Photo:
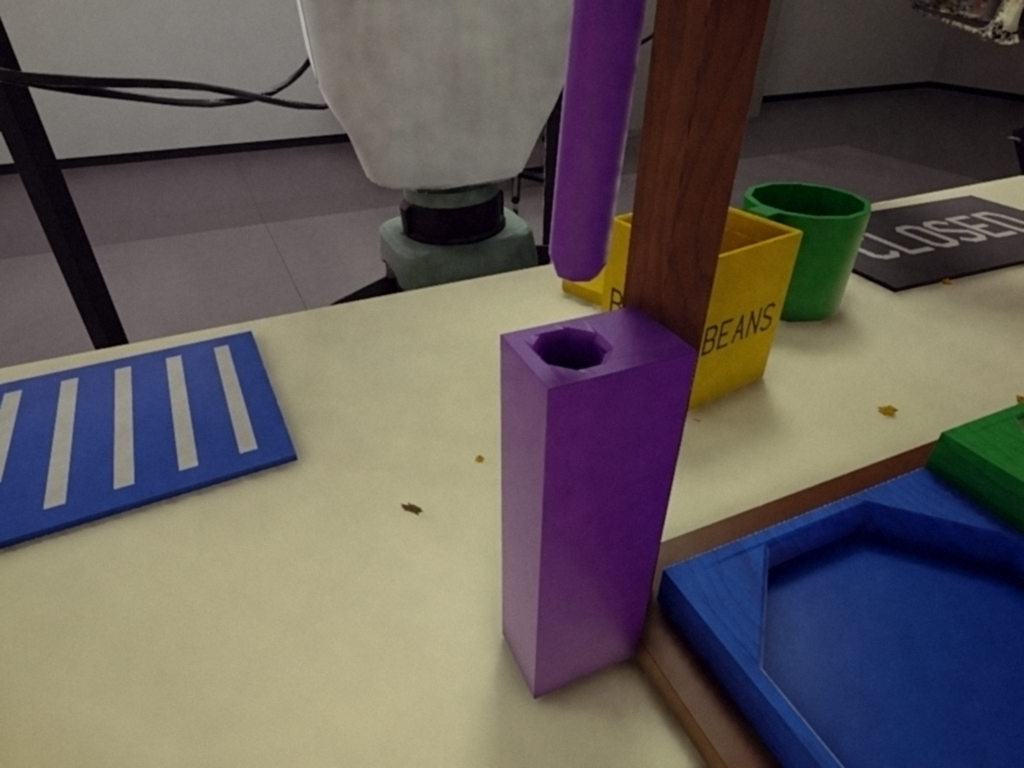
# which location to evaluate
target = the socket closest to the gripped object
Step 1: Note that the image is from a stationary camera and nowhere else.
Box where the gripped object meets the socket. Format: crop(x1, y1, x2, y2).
crop(390, 0, 780, 390)
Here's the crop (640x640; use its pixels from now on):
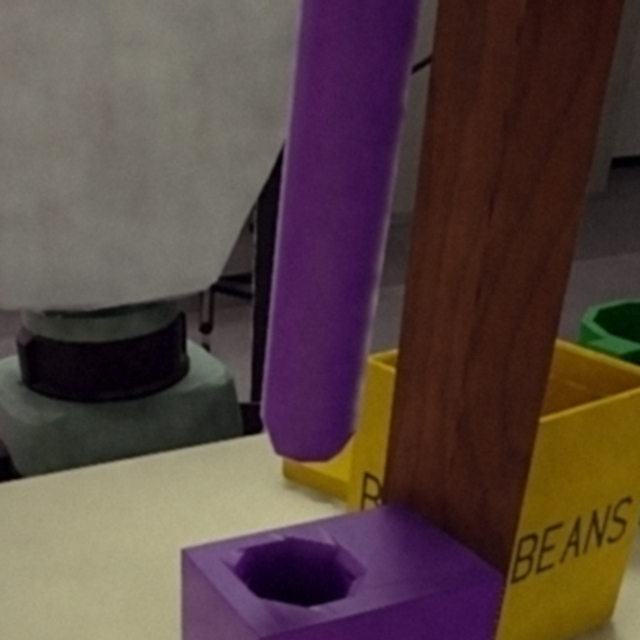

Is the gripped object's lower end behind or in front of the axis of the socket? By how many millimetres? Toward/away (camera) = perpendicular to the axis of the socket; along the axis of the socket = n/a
0.5 mm in front

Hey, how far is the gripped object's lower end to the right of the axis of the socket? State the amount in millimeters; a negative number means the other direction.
-0.3

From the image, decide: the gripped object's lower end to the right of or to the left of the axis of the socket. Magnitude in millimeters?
0.3 mm left
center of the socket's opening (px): (299, 570)
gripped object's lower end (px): (305, 450)
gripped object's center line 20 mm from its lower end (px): (330, 243)
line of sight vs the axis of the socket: 60°
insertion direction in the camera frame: [0.00, 0.83, 0.56]
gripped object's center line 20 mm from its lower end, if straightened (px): (319, 242)
